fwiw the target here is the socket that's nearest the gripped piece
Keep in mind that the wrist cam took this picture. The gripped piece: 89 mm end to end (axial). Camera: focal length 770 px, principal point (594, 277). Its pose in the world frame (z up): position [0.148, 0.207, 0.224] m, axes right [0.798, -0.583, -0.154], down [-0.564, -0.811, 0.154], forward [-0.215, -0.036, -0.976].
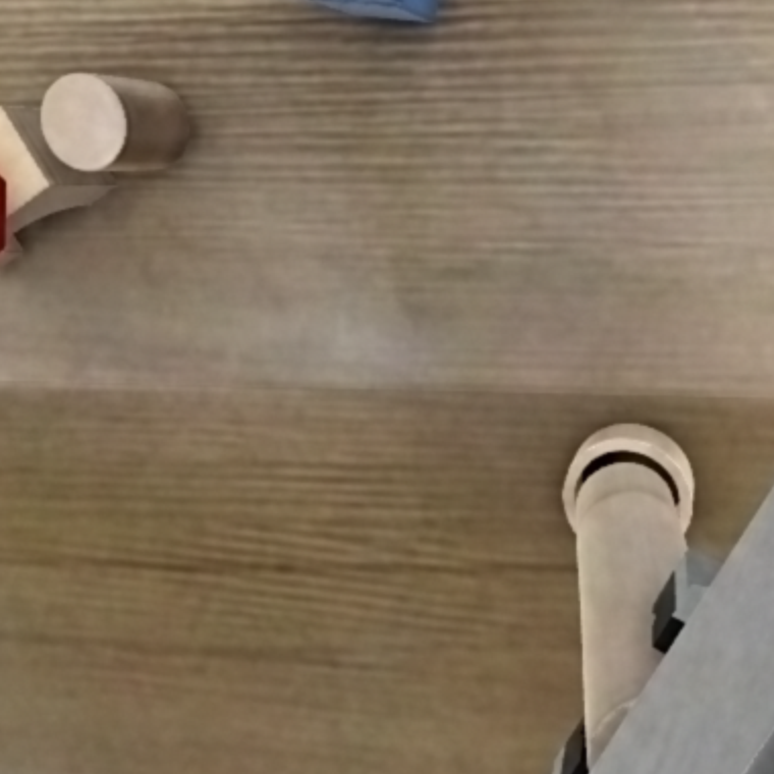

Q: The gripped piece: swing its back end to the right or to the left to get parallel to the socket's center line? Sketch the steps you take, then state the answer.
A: Leading end at (624, 506)
50 mm back along its center line: (641, 618)
If it were straight, that would be at (599, 600)
The difference has a component of 45.4 px to the right
At about 4.28 px/mm, that's 45.4 / 4.28 = 10.6 mm
Its back end leans asin(10.6 / 50) = 12° that way, so its leading end points to the left
So: Left

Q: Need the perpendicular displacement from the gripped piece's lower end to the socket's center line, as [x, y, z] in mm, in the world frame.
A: [-1.3, -1.4, 0.0]

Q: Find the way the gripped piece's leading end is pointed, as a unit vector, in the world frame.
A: [-0.11, 0.19, -0.98]

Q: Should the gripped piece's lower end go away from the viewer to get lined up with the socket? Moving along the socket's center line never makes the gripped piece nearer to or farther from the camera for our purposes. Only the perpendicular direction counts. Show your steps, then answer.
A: Leading end at (624, 506), socket at (626, 501)
Gap along the axis ≈ 7.5 mm
Pushed straight in, it lands at (627, 495)
Its miss has a component of 5.8 px toward the viewer
Scale that way ≈ 3.02 px/mm
Offset = 5.8 / 3.02 = 1.9 mm
So: Yes

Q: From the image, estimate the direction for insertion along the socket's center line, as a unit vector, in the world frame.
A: [0.00, 0.00, -1.00]

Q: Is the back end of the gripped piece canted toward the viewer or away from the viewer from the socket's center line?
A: Away

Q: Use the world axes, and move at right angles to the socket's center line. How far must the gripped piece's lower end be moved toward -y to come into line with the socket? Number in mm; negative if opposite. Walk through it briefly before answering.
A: Move to the right ≈ 0.3 mm, along [0.65, -0.76, 0.00]
Move away from the viewer ≈ 1.9 mm, along [-0.76, -0.65, 0.00]
y: 0.3 × -0.76 + 1.9 × -0.65 = -1.5 mm
So: +1.5

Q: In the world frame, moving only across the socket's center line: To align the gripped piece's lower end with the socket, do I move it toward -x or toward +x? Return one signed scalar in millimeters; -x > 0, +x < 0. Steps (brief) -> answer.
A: Move to the right ≈ 0.3 mm, along [0.65, -0.76, 0.00]
Move away from the viewer ≈ 1.9 mm, along [-0.76, -0.65, 0.00]
x: 0.3 × 0.65 + 1.9 × -0.76 = -1.2 mm
So: +1.2

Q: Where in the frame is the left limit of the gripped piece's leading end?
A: (576, 497)

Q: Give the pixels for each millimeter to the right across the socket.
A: 3.3

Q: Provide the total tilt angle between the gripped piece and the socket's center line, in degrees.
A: 12°
